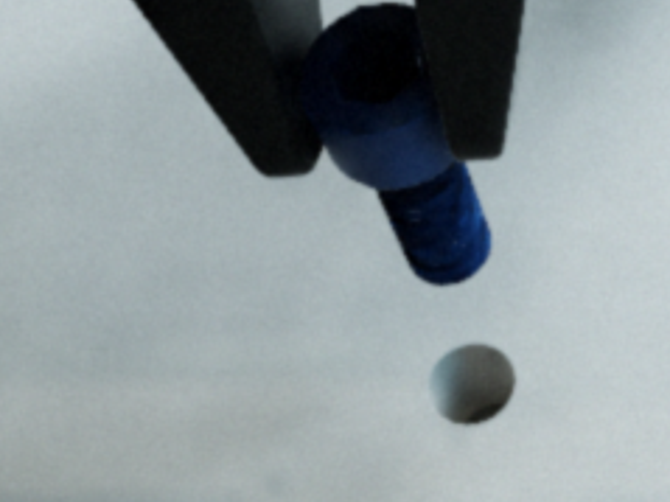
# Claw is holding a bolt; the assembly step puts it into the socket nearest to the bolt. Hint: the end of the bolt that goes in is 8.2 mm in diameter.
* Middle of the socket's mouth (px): (470, 383)
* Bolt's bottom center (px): (450, 250)
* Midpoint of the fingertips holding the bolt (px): (409, 139)
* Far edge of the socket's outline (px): (454, 349)
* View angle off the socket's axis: 30 degrees
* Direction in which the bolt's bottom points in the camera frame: [0.26, 0.40, 0.88]
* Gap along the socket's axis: 17 mm
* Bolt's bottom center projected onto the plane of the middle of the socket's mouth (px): (488, 335)
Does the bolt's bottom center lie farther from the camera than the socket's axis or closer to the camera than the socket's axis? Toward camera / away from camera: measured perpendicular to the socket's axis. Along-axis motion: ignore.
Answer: Farther
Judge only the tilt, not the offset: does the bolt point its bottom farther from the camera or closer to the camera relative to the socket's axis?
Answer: Farther
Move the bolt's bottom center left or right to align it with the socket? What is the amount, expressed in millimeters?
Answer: 4 mm left
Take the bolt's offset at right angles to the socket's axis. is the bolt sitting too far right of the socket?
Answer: yes
